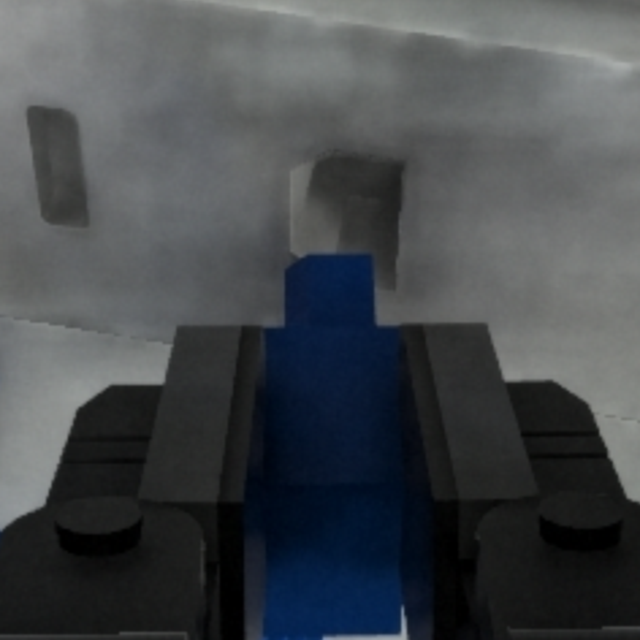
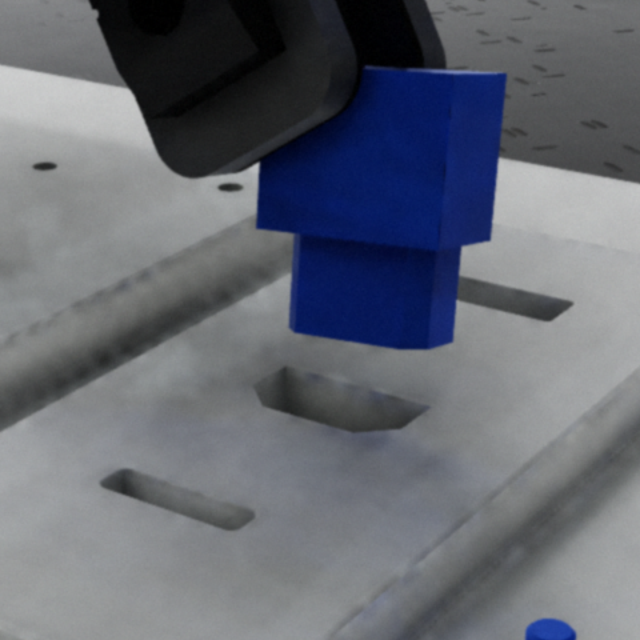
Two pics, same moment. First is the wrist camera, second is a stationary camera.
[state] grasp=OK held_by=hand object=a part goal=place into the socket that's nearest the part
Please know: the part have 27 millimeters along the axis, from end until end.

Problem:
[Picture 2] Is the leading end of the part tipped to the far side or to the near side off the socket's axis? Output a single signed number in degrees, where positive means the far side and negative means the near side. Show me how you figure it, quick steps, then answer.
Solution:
If it were straight, the part would be seen about 67° from end-on
It's seen about 80° from end-on
Its back end leans 80 - 67 = 13° to the far side, so its leading end points to the near side
Answer: -13
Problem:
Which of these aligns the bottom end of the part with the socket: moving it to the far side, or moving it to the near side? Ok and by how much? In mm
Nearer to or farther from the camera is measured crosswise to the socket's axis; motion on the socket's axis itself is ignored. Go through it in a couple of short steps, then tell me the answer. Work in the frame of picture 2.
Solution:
Picture 2: leading end at (365, 336), socket at (333, 400)
Picture 1: leading end at (327, 317), socket at (345, 221)
Let g be the gap along the axis, d the offset away from picture 2's camera, and s the offset to the right in picture 2
s ≈ 3.1 mm
In picture 2 it looks 6.8 mm out along the axis: 0.9 g + 0.43 d = 6.8
In picture 1 it looks 0.4 mm across the axis (right is positive): 0.79 d + 0.61 s = 0.4
Solving: g = 8.5 mm, d = -1.9 mm
Answer: far side, 1.9 mm
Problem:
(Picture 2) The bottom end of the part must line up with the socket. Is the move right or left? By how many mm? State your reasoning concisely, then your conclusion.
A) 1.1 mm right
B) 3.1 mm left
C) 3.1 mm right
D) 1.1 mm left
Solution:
Leading end at (365, 336), socket at (333, 400)
Gap along the axis ≈ 8.4 mm
Pushed straight in, it lands at (361, 409)
Its miss has a component of 28.9 px right
Scale that way ≈ 9.32 px/mm
Offset = 28.9 / 9.32 = 3.1 mm
Answer: B
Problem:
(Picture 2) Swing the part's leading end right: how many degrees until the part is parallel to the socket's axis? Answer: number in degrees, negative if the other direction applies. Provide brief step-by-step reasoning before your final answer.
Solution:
Leading end at (365, 336)
20 mm back along its center line: (379, 138)
If it were straight, that would be at (374, 146)
The difference has a component of 5.7 px right
At about 10.14 px/mm, that's 5.7 / 10.14 = 0.6 mm
Its back end leans asin(0.6 / 20) = 2° that way, so its leading end points left
Answer: 2
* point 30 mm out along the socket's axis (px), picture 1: (278, 497)
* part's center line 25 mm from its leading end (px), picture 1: (332, 546)
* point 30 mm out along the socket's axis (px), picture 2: (343, 124)
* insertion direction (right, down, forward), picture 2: [0.01, 0.85, 0.53]
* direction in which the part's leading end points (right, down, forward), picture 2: [-0.04, 0.94, 0.33]
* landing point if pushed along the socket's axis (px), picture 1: (344, 246)
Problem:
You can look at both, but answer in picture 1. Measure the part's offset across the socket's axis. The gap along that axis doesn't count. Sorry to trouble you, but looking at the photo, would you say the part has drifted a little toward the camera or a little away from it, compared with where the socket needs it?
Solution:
away
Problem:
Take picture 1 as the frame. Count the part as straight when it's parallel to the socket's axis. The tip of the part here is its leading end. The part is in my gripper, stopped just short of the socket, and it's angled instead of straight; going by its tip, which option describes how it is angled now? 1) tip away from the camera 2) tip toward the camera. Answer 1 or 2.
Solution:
1
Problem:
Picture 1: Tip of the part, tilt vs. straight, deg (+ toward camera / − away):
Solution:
-7°
